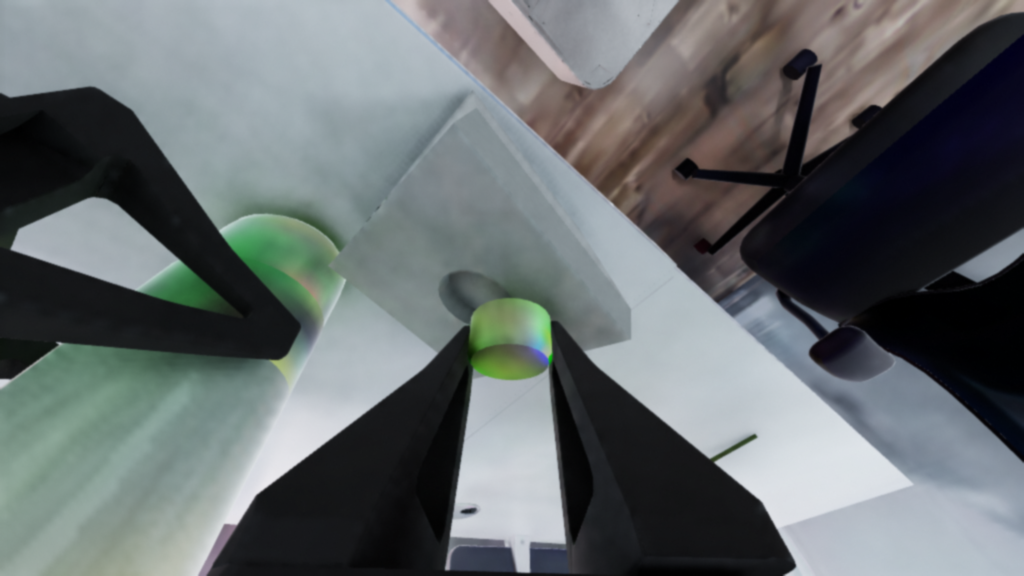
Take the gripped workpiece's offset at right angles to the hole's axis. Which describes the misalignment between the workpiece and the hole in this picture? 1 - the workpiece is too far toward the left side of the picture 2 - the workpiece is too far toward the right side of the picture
2

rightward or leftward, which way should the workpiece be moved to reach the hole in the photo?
leftward

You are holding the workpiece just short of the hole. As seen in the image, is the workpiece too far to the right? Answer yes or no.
Yes

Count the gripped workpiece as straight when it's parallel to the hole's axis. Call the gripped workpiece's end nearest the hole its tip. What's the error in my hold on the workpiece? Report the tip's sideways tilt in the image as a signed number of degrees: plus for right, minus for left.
-16°

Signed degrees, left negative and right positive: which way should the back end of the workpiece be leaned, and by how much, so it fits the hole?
-16°

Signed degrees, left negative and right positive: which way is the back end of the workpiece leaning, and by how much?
+16°

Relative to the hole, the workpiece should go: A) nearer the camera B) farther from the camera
B

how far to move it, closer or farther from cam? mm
farther, 9 mm
